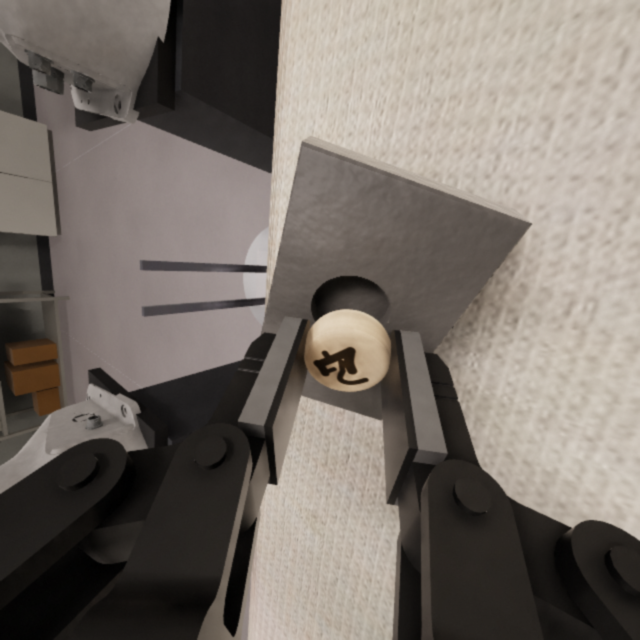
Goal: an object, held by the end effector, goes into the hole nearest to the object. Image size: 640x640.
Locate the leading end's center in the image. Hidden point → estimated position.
[348, 339]
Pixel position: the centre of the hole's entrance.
[349, 310]
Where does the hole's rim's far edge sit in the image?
[346, 340]
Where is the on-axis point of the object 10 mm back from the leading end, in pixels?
[346, 362]
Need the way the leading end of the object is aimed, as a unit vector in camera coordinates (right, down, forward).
[0.13, -0.58, 0.80]
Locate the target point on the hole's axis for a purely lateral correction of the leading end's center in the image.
[346, 332]
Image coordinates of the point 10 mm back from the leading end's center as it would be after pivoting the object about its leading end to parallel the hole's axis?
[345, 362]
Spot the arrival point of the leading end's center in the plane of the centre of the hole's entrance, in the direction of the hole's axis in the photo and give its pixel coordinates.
[350, 317]
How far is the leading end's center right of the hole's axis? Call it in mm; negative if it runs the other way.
0.6
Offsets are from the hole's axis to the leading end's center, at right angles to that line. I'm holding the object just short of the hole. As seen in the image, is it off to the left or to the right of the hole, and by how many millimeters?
To the right, 0.6 mm
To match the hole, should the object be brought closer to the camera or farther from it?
Closer
